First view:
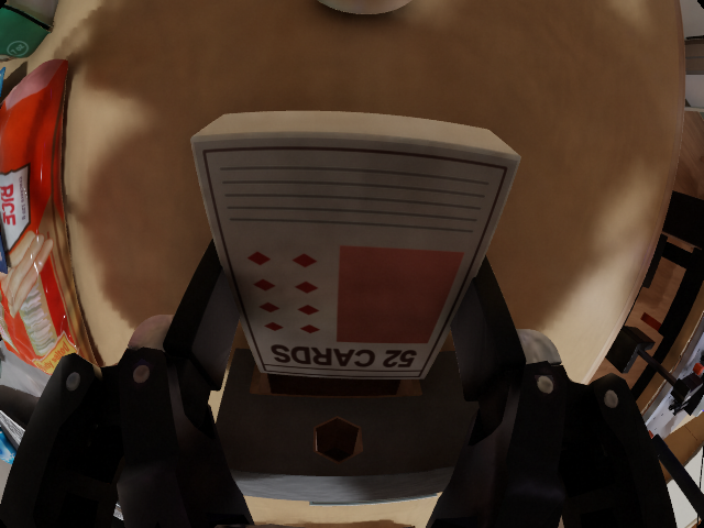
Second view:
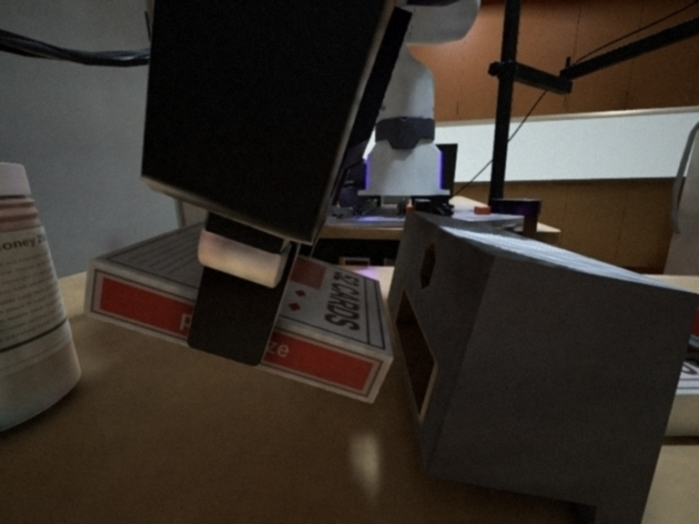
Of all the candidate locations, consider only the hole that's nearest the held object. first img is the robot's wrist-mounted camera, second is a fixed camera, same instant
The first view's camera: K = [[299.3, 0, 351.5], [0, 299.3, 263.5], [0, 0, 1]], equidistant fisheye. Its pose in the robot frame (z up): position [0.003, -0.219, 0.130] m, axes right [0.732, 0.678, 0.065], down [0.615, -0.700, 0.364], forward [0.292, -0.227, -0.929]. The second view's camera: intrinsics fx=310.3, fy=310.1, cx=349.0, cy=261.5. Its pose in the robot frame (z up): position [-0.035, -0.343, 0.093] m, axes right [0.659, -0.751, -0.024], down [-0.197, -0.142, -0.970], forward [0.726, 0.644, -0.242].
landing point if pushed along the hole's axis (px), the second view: (408, 334)
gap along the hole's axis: 13.1 mm
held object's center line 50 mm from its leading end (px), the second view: (257, 289)
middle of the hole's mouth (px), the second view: (409, 336)
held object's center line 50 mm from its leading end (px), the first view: (348, 267)
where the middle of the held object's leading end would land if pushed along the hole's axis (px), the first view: (341, 377)
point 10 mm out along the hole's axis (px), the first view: (337, 363)
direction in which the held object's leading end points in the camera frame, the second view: [0.94, 0.32, 0.07]
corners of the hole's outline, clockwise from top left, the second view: (403, 287), (434, 362), (419, 417), (395, 322)
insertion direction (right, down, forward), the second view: [0.98, 0.18, 0.01]
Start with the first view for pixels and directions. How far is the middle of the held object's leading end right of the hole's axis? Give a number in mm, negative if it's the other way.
2.2
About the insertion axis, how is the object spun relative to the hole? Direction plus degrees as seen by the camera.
CW 3°
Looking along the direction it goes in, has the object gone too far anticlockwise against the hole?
No
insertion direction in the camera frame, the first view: [-0.07, 0.84, 0.54]
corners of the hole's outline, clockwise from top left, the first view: (264, 358), (406, 360), (414, 393), (257, 392)
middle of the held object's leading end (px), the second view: (377, 328)
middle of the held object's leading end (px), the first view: (342, 359)
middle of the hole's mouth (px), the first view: (336, 377)
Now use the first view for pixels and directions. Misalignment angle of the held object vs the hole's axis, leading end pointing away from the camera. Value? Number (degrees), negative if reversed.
9
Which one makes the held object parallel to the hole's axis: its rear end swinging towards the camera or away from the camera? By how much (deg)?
away, 9°
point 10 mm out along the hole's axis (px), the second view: (384, 332)
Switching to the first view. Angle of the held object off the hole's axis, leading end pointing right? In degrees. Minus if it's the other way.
1
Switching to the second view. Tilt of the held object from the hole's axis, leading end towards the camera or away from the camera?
away
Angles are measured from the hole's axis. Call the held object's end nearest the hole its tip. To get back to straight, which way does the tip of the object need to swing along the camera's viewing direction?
Toward the camera
